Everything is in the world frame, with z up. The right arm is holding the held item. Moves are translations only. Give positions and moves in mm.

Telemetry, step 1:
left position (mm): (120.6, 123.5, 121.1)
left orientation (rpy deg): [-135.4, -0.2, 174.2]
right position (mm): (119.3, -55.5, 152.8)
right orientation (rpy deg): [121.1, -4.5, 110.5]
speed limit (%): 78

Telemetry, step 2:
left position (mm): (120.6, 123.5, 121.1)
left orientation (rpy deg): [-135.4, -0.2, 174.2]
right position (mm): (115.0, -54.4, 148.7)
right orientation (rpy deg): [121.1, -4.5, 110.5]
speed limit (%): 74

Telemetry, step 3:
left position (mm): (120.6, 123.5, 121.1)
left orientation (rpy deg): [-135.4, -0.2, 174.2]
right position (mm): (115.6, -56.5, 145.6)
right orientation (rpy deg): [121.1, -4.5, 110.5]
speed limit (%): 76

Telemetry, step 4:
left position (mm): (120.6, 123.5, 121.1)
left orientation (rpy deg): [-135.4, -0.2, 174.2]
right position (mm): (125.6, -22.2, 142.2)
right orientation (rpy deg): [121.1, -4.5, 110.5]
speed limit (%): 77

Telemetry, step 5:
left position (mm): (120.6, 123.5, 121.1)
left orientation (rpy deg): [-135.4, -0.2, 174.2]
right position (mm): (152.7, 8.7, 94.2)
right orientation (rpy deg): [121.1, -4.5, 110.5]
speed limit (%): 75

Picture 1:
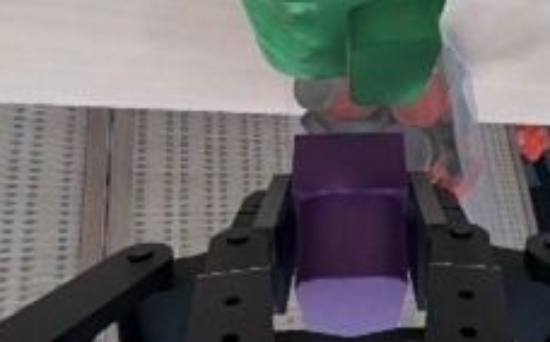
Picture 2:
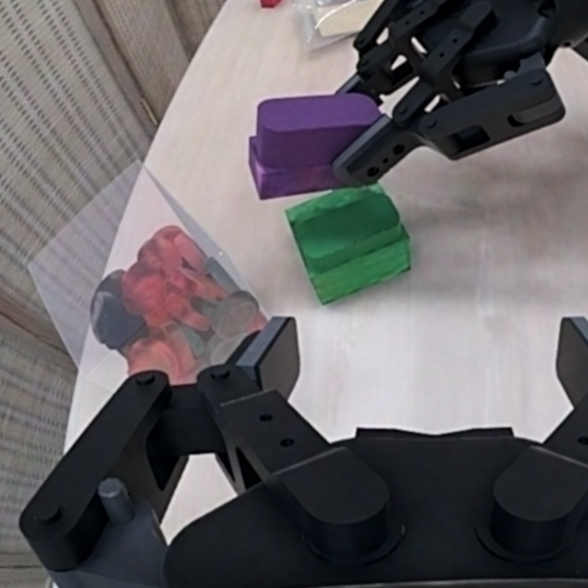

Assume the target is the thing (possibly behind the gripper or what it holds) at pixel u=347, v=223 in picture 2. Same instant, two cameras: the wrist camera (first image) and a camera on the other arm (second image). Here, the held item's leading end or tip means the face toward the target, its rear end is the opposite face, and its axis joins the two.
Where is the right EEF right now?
(152.7, 8.7, 94.2)
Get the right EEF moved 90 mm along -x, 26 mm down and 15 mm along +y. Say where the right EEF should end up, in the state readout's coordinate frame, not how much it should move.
(62.7, 23.7, 68.2)
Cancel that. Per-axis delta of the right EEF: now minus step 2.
(37.7, 63.1, -54.5)
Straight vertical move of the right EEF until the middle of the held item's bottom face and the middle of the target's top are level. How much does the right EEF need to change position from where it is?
(0.0, 0.0, -31.9)
